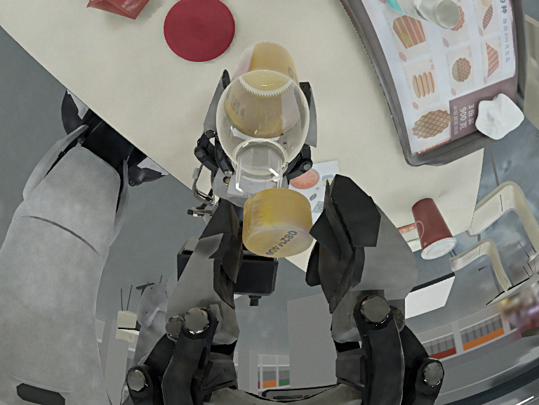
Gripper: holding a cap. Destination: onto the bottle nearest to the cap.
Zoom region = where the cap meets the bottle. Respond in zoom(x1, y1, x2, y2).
zoom(210, 130, 350, 270)
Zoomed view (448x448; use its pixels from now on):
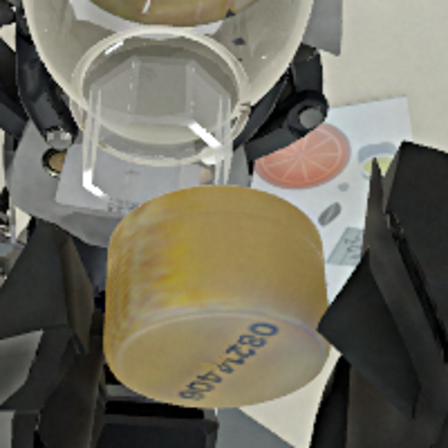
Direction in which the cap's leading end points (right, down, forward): [0.00, -0.79, 0.61]
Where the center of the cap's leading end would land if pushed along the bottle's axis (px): (213, 162)
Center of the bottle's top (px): (155, 171)
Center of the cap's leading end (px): (215, 253)
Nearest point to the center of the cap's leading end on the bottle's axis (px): (151, 261)
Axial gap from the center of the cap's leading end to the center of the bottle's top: 16.9 mm
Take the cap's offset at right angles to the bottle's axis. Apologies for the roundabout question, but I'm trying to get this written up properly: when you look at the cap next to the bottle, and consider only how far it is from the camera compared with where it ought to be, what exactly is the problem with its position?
It's too close to the camera
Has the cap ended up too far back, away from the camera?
No
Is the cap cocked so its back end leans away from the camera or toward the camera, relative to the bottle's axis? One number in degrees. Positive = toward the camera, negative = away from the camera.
-1
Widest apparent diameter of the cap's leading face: 214 px
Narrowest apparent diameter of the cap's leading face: 127 px
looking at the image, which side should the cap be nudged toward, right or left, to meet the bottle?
left
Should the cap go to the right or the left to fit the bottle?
It should go to the left.
